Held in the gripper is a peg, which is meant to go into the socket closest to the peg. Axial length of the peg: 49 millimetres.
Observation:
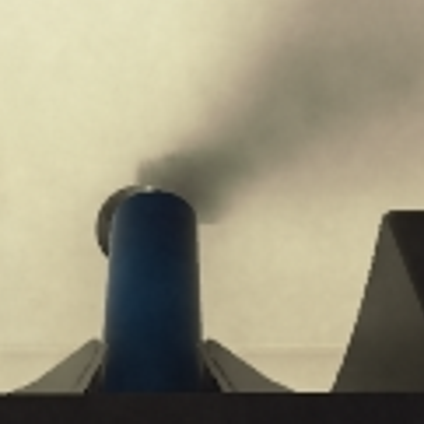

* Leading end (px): [154, 222]
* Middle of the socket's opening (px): [135, 228]
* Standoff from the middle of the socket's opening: 5.3 mm
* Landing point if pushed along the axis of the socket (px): [154, 209]
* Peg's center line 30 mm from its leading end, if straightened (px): [155, 317]
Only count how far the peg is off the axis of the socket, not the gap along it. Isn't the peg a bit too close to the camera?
Yes
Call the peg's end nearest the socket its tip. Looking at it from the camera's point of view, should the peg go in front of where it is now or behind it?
behind
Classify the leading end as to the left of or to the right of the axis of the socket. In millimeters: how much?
Right, 3.5 mm
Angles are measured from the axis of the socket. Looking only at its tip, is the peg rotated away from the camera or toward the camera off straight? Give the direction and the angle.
Toward the camera, 14°
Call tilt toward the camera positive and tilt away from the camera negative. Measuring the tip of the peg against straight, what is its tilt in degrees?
+14°
